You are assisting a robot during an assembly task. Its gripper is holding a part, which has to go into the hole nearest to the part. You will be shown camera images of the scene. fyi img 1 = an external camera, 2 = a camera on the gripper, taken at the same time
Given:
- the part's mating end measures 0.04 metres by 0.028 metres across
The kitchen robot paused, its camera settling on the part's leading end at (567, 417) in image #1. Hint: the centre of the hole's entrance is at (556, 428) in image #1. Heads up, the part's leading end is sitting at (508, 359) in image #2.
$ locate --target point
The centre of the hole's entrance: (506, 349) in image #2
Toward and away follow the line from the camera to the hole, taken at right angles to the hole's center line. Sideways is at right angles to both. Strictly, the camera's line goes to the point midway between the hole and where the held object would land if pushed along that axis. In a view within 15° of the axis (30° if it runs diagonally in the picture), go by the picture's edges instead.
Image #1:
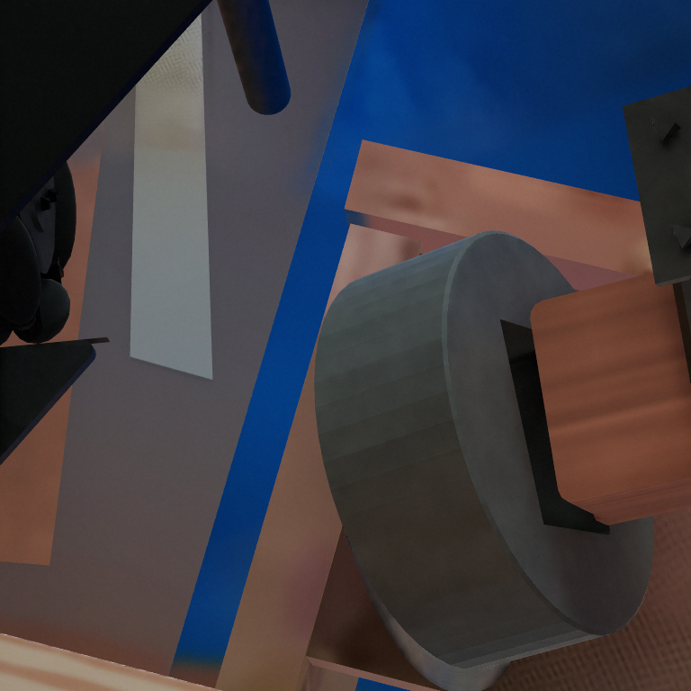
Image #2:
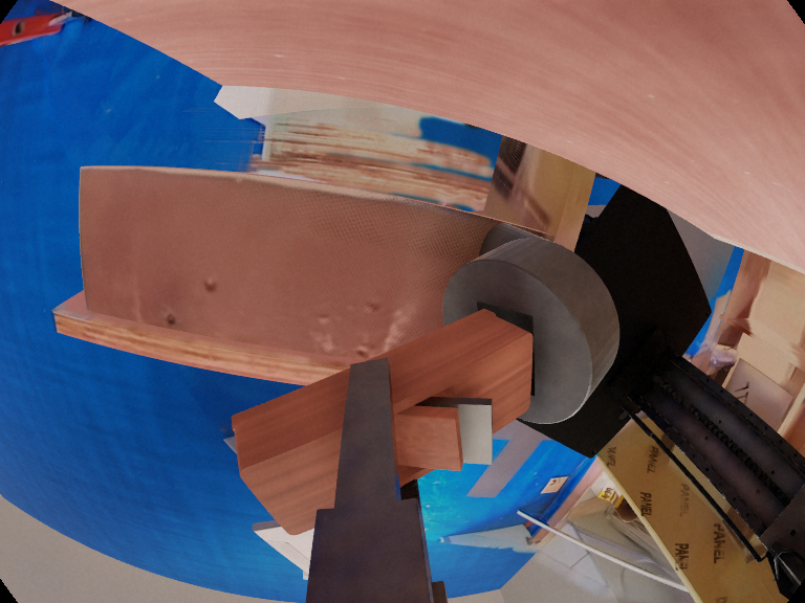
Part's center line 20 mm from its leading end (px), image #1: (664, 394)
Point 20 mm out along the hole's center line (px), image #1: (646, 399)
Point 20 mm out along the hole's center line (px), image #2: (476, 373)
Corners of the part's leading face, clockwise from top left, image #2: (484, 307), (533, 330), (529, 409), (488, 380)
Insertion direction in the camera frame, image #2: [0.78, -0.41, 0.47]
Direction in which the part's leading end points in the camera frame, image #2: [0.87, -0.34, 0.36]
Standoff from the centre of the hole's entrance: 4.9 mm
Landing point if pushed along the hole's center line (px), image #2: (514, 353)
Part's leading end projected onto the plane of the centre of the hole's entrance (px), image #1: (545, 424)

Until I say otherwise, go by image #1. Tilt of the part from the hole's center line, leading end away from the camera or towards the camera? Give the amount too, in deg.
Towards, 8°

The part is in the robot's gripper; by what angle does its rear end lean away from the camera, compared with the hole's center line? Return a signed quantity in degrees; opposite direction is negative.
8

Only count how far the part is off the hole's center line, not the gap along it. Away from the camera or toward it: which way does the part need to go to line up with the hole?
away

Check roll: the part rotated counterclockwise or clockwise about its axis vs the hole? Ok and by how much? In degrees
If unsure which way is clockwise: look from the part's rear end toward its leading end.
Clockwise, 2°

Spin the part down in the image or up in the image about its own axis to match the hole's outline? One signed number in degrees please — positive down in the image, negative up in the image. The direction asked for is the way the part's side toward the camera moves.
2

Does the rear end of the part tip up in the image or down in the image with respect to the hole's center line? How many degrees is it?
Down, 4°

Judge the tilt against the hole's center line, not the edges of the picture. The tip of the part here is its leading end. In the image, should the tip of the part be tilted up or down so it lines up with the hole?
down

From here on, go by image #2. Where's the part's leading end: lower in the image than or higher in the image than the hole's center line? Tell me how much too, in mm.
Lower, 3.6 mm

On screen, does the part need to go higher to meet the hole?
Yes
